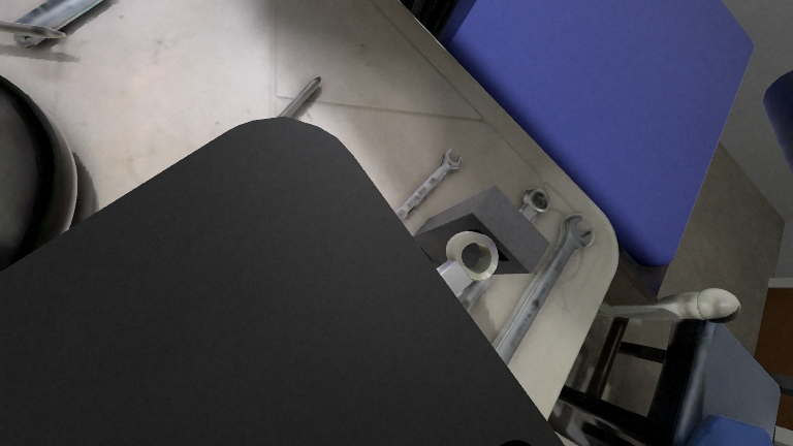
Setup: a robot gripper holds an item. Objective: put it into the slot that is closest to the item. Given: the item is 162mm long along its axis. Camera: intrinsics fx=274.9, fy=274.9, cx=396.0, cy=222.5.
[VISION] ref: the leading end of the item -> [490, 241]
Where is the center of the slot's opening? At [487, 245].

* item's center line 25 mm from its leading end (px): [451, 273]
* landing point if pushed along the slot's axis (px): [497, 231]
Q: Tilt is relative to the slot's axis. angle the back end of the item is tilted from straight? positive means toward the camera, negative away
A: -6°
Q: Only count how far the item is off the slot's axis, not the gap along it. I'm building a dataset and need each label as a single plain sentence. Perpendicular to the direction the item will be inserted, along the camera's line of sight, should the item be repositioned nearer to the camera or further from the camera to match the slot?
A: It should be repositioned further from the camera.
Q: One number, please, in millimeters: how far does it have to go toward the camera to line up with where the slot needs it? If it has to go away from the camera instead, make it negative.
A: -17 mm
